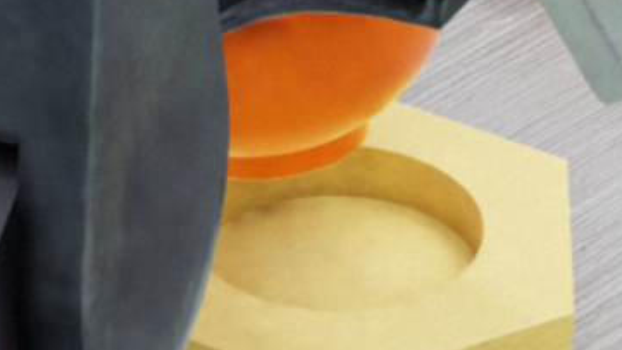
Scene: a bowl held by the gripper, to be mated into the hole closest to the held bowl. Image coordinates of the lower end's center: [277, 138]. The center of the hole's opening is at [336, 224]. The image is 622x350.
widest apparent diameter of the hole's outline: 295 px
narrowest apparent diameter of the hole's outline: 166 px
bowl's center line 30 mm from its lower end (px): [261, 38]
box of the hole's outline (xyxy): [188, 144, 483, 311]
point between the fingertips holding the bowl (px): [160, 72]
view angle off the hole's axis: 56 degrees
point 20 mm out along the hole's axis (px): [337, 163]
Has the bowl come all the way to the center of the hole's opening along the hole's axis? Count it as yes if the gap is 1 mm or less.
no
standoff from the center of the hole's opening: 21.2 mm
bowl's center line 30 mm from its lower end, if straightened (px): [276, 43]
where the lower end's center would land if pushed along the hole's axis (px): [277, 202]
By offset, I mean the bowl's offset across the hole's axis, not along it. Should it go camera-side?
Yes.
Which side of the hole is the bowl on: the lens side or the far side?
the far side
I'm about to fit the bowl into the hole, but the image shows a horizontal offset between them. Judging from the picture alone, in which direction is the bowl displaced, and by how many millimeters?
Left, 16.4 mm.
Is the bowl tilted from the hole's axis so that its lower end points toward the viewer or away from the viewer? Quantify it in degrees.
toward, 6 degrees
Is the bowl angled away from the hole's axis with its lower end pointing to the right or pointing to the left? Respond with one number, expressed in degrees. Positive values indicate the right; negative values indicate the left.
+8
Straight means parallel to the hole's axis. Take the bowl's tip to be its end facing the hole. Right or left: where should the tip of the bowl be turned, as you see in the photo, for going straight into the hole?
left
